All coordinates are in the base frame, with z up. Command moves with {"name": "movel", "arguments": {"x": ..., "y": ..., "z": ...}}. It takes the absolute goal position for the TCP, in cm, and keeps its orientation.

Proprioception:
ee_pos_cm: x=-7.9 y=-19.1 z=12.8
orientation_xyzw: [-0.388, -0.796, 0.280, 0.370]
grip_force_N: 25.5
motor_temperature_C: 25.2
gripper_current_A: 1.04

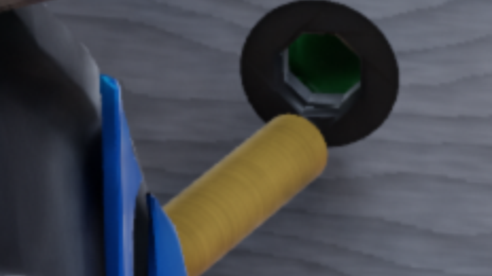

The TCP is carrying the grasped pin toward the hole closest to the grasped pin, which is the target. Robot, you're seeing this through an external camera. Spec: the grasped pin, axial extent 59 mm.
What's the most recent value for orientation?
[-0.388, -0.796, 0.280, 0.370]
